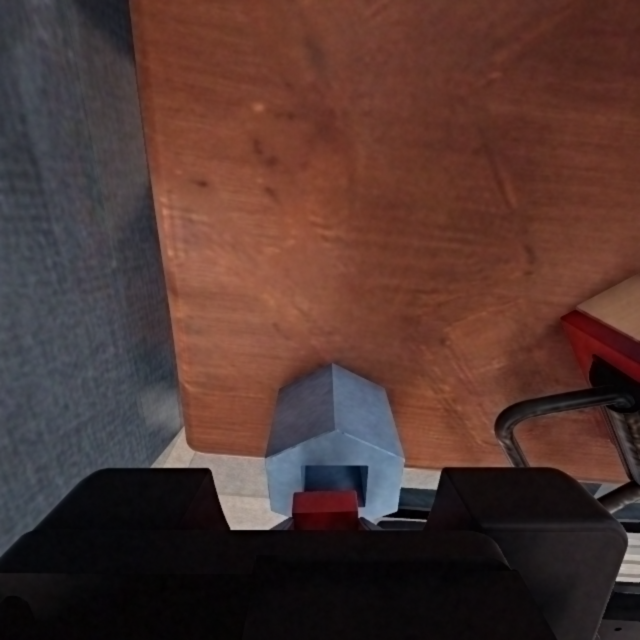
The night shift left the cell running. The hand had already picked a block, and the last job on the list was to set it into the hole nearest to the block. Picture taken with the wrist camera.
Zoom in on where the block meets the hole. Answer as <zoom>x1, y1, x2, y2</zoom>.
<zoom>270, 430, 430, 590</zoom>
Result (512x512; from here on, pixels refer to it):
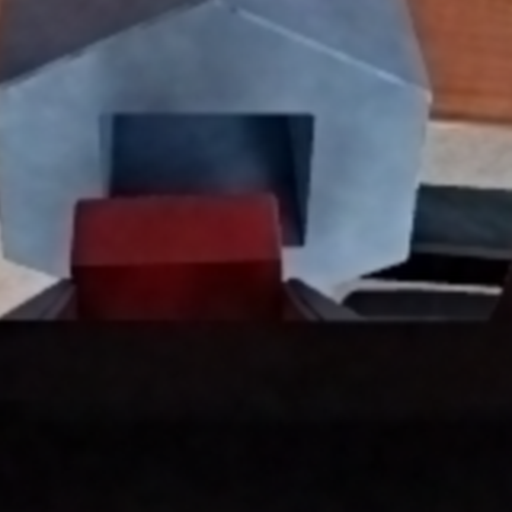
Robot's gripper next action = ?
Twist the block 3 degrees clockwise, as seen from its rear end. Move the block 4.1 mm right and 7.9 mm toward the camera. Then guide it straight in.
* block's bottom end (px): (179, 254)
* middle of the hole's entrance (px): (205, 183)
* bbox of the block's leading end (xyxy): [74, 189, 278, 314]
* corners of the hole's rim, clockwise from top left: (97, 113), (315, 113), (304, 247), (104, 247)
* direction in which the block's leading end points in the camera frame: [0.01, -0.42, 0.91]
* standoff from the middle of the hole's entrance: 5.8 mm
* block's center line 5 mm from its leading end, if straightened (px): (180, 288)
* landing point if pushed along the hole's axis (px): (179, 217)
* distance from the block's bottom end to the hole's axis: 8.9 mm
